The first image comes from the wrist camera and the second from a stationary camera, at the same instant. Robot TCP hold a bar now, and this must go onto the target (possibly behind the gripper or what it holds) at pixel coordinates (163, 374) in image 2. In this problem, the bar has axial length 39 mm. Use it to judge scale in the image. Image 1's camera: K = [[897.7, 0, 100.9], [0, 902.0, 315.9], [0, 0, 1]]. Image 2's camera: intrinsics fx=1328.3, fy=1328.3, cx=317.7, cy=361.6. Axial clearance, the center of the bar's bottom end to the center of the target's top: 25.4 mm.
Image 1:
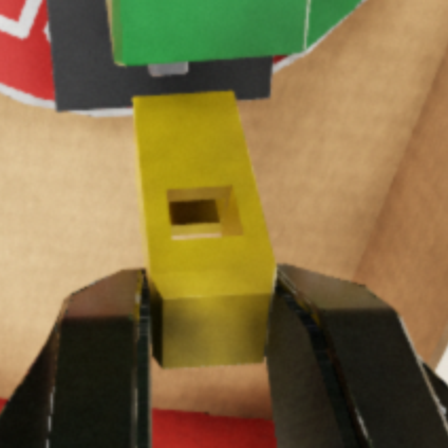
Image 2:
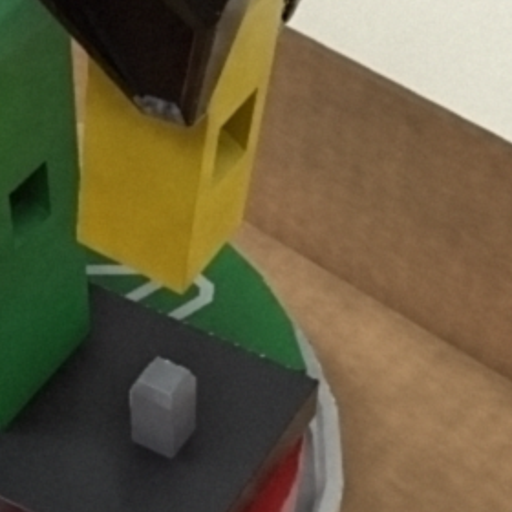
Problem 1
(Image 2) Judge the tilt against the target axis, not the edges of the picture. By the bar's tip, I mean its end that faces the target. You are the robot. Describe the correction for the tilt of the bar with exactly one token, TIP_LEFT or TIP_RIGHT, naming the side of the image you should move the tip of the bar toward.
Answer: TIP_RIGHT

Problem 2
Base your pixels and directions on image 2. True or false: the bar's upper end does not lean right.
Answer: false

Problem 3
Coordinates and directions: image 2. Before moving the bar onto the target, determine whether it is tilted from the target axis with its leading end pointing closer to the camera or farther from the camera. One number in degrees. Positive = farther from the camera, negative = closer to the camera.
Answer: 4

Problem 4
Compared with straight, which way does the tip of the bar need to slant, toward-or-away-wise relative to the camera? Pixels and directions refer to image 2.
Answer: Toward the camera
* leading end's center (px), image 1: x=182, y=135
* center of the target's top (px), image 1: x=169, y=60
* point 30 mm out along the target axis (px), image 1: x=191, y=149
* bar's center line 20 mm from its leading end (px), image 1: x=197, y=225
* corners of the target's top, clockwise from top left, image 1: x=152, y=44, x=187, y=42, x=187, y=76, x=152, y=78
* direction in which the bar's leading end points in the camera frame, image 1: [-0.03, -0.72, 0.70]
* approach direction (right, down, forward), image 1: [-0.04, -0.63, 0.78]
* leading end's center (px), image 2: x=160, y=232
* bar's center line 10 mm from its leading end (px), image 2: x=168, y=169
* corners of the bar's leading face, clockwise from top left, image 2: x=140, y=173, x=242, y=223, x=182, y=296, x=75, y=242
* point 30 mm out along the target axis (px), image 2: x=161, y=197
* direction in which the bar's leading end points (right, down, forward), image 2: [-0.18, 0.62, 0.77]
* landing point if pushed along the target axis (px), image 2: x=161, y=379
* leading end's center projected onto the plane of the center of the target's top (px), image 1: x=165, y=62

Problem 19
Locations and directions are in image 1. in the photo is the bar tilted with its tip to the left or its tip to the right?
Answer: right
